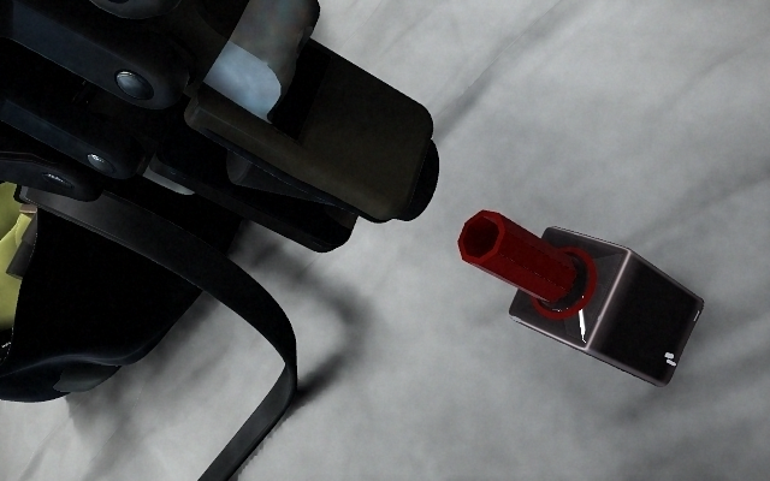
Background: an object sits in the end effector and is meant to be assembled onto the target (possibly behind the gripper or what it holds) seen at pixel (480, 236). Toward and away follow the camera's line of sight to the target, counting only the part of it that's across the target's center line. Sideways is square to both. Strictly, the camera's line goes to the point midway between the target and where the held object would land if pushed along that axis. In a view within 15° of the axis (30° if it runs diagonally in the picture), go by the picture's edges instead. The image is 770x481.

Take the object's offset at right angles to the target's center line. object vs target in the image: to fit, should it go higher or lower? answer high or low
low
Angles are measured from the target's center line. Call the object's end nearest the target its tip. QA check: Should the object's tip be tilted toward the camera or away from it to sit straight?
The tip should be tilted 6° away from the camera.
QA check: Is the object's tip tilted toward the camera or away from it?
The tip is tilted 6° toward the camera.
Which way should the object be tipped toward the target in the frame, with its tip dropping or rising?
dropping
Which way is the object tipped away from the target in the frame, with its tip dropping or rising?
rising
